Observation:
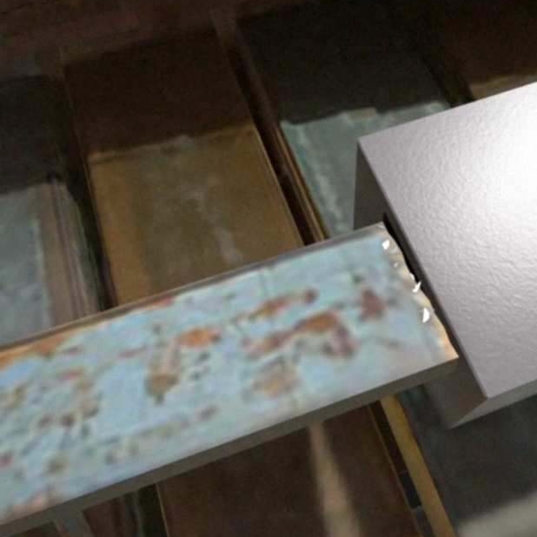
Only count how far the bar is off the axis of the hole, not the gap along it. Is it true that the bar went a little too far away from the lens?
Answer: No
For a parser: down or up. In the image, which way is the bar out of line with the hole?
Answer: down
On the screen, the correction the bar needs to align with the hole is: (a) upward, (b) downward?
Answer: (a) upward
